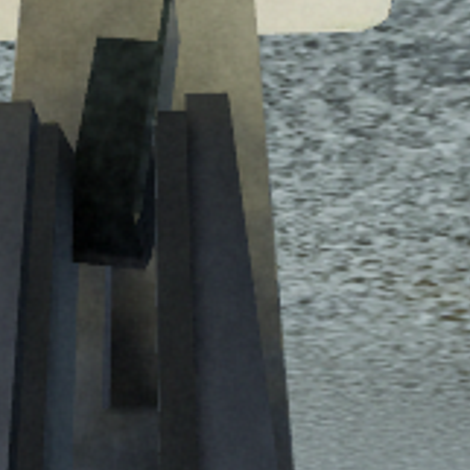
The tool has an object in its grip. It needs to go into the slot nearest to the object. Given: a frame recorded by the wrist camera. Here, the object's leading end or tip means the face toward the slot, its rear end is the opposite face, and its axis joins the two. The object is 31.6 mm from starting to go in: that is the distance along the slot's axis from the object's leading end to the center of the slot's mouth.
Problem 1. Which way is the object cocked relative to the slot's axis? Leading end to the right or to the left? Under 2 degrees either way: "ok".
ok
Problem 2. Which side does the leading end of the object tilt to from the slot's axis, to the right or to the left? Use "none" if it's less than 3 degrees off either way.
none
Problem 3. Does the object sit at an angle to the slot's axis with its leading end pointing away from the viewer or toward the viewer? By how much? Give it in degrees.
1 degree toward
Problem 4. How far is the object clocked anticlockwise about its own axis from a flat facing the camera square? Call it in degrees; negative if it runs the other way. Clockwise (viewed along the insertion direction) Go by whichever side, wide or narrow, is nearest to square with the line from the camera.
-22
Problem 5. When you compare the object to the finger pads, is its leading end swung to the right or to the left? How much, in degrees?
1 degree right
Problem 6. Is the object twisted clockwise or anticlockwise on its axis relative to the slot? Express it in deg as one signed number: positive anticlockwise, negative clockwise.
-8
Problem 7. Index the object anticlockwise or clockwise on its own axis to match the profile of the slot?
anticlockwise
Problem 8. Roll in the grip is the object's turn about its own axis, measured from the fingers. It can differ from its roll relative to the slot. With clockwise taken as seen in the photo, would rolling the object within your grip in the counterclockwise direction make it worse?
No
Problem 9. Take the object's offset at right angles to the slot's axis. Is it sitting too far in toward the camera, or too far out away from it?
Too far out away from it
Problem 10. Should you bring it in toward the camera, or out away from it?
In toward the camera
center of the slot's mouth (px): (155, 283)
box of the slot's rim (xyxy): [101, 174, 211, 408]
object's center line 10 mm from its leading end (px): (111, 101)
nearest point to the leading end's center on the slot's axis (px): (129, 181)
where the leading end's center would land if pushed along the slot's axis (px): (149, 253)
